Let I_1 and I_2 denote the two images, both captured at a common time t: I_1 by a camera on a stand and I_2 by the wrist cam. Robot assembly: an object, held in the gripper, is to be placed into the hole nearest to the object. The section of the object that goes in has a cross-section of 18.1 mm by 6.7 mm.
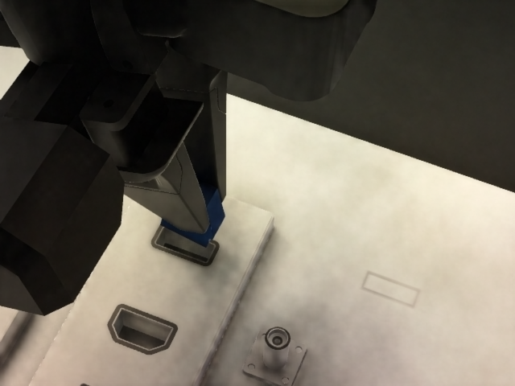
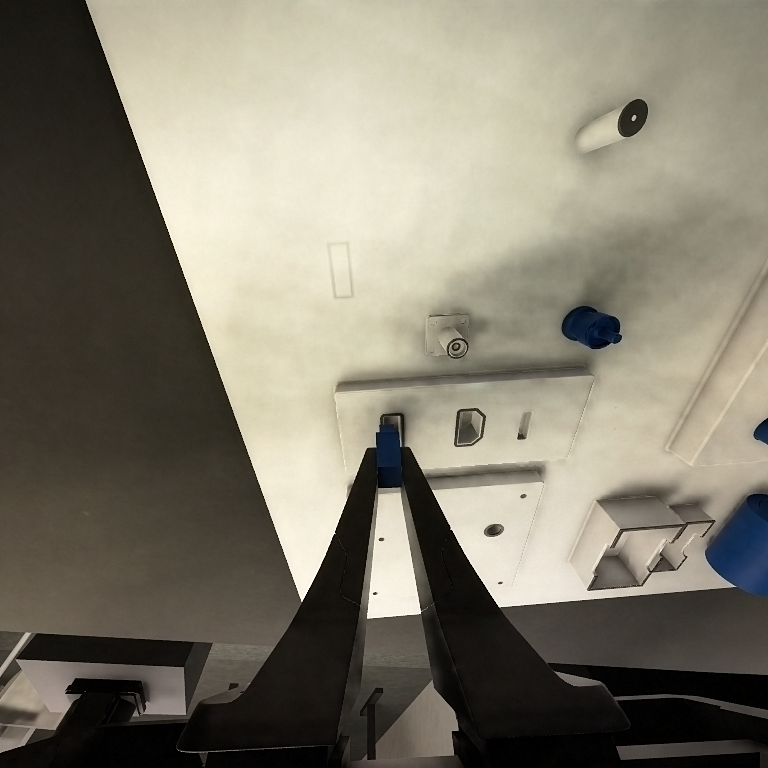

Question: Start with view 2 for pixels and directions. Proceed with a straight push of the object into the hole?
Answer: No. Tilt the object's back end 9° to the far side, pivoting on its leading end. Move the object 3.1 mm right. Then guide it straight in.
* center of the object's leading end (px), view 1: (187, 229)
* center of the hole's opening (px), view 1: (185, 244)
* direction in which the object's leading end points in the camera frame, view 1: [-0.20, 0.51, 0.84]
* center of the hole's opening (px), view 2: (392, 433)
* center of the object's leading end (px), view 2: (387, 442)
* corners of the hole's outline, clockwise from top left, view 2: (383, 417), (400, 416), (401, 448), (385, 449)
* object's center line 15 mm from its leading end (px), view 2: (388, 460)
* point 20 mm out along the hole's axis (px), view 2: (396, 463)
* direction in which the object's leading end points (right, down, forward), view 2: [-0.03, -0.32, 0.95]
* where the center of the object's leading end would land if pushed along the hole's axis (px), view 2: (386, 434)
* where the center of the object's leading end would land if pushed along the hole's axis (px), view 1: (187, 237)
